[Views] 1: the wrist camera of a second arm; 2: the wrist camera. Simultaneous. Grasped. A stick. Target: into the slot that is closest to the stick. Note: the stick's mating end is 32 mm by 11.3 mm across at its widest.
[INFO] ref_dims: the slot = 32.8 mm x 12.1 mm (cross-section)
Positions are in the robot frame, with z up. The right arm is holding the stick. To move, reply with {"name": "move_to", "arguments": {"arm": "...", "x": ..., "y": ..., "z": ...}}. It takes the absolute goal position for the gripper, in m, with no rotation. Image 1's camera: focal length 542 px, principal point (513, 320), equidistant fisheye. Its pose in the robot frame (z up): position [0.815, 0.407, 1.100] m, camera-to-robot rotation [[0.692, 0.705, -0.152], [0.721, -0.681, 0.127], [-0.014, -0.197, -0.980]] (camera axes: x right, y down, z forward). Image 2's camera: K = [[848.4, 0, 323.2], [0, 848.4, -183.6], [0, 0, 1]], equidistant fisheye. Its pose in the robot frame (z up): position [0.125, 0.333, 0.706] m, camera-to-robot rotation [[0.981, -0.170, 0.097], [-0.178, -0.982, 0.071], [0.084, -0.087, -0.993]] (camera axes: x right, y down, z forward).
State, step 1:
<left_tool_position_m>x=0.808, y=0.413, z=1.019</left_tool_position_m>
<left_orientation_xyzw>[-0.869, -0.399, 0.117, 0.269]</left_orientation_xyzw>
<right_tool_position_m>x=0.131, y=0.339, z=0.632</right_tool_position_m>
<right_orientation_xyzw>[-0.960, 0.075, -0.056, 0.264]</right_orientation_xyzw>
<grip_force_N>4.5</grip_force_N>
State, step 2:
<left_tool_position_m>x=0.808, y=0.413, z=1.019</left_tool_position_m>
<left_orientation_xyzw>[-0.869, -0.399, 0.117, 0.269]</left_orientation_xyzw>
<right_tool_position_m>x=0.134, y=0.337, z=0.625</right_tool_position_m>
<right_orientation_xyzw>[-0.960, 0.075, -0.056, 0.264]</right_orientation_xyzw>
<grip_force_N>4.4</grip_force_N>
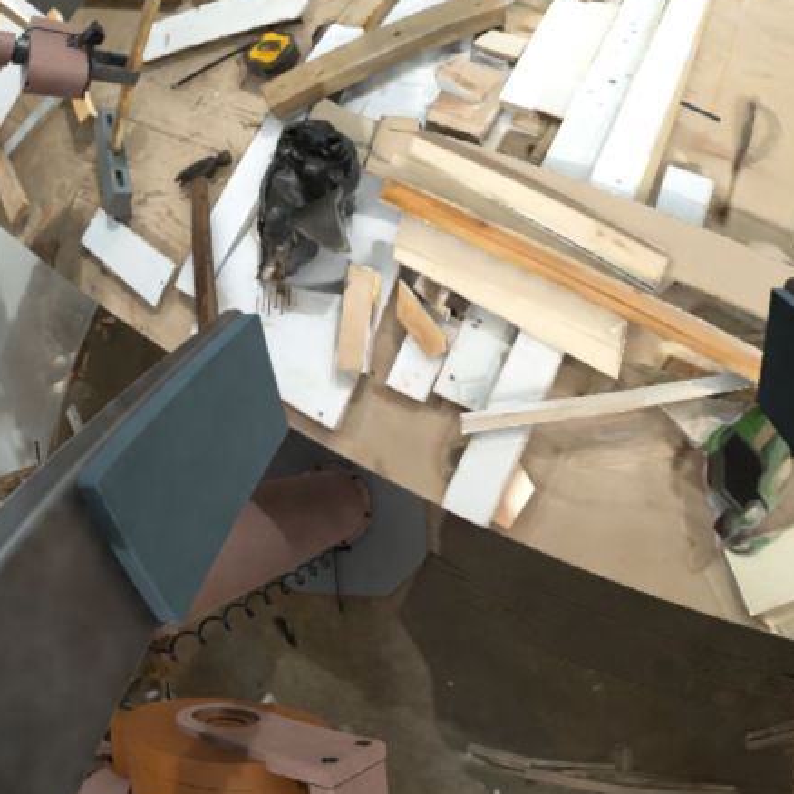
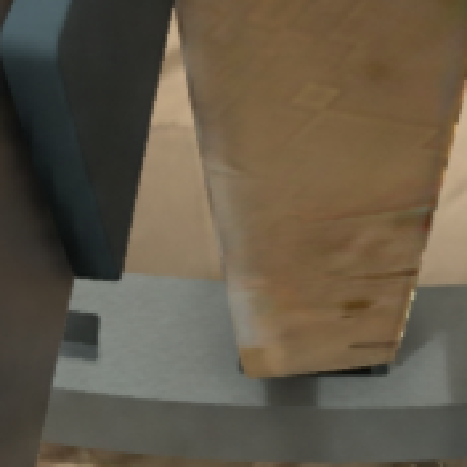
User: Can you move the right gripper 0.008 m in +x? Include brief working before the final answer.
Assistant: Now at x=0.134, y=0.337, z=0.625
Move by x=0.008, y=0.000, z=0.000
x: 0.134 + 0.008 = 0.142
y: 0.337 + 0.000 = 0.337
z: 0.625 + 0.000 = 0.625
So: {"name": "move_to", "arguments": {"arm": "right", "x": 0.142, "y": 0.337, "z": 0.625}}
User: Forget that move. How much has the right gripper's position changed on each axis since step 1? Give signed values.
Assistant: x=0.003, y=-0.002, z=-0.007
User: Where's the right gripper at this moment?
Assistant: x=0.134, y=0.337, z=0.625
